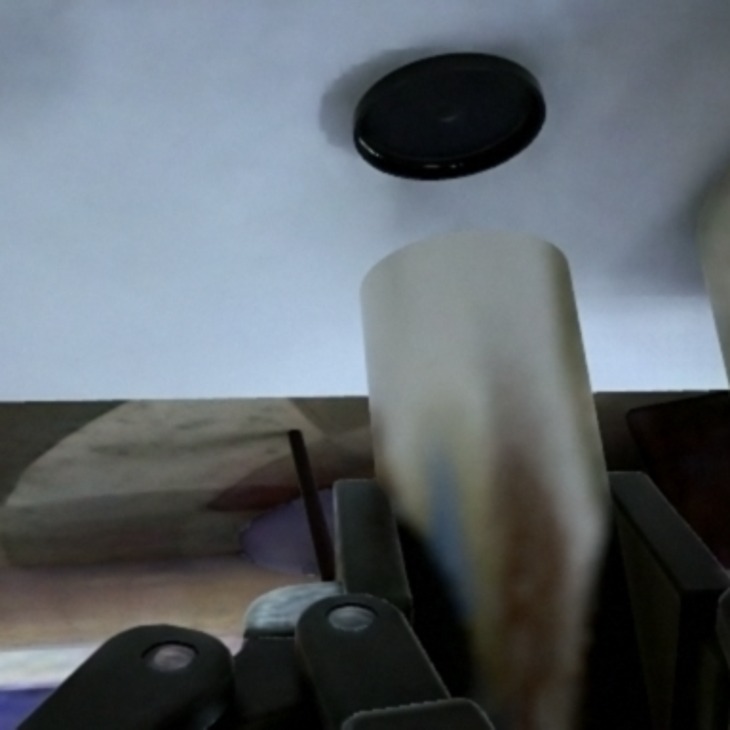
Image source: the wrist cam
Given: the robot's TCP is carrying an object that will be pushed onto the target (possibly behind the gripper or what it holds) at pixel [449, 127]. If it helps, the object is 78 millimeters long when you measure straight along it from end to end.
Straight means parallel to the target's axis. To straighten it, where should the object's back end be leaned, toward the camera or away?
It should be leaned away from the camera.
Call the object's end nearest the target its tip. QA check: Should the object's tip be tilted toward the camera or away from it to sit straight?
The tip should be tilted 2° toward the camera.
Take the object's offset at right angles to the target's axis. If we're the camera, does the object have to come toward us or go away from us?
away from us
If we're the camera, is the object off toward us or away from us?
toward us
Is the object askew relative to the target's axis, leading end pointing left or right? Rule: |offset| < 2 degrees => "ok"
ok
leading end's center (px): (463, 285)
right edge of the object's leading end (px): (569, 270)
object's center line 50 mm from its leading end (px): (508, 614)
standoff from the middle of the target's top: 35.1 mm
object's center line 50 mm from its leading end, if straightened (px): (512, 616)
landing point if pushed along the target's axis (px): (435, 95)
